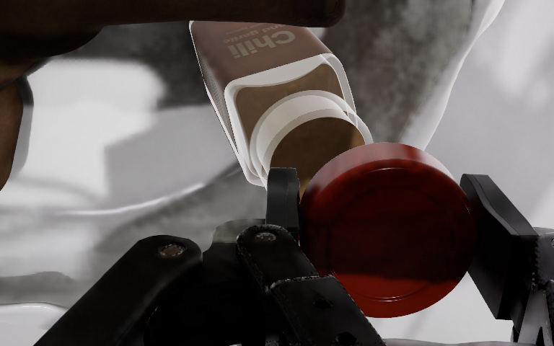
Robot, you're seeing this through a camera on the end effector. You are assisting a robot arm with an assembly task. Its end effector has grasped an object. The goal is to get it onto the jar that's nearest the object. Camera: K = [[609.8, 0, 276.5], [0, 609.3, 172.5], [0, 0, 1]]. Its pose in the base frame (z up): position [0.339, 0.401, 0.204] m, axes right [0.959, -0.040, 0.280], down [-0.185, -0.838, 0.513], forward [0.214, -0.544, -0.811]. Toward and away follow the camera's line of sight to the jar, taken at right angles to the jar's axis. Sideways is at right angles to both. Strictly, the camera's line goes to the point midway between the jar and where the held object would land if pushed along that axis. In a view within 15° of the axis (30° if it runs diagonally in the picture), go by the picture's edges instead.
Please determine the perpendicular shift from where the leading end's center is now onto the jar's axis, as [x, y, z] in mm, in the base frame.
[-3.8, -3.3, 0.0]
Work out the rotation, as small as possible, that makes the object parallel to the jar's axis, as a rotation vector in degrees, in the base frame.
[13, 15, 0]
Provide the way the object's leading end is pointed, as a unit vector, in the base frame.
[0.26, -0.23, -0.94]
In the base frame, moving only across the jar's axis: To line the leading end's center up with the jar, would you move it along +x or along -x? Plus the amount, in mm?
-x, 3.8 mm
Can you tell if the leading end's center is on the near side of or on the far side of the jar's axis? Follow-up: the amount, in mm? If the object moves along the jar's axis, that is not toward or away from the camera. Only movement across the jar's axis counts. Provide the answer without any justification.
near side, 1.1 mm
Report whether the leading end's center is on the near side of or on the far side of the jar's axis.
near side
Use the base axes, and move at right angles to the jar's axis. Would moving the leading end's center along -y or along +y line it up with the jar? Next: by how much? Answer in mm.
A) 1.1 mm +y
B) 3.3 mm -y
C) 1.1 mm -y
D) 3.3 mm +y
B
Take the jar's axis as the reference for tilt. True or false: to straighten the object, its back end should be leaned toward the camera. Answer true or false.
false
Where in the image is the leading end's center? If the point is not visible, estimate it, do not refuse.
(379, 219)
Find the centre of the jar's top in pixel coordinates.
(319, 162)
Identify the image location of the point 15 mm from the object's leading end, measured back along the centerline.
(389, 244)
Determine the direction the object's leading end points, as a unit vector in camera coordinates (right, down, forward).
[-0.01, -0.34, 0.94]
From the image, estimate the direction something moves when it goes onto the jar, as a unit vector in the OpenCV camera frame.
[-0.28, -0.51, 0.81]
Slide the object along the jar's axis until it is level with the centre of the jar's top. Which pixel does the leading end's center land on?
(330, 151)
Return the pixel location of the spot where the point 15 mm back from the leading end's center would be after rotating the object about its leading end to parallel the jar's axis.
(404, 254)
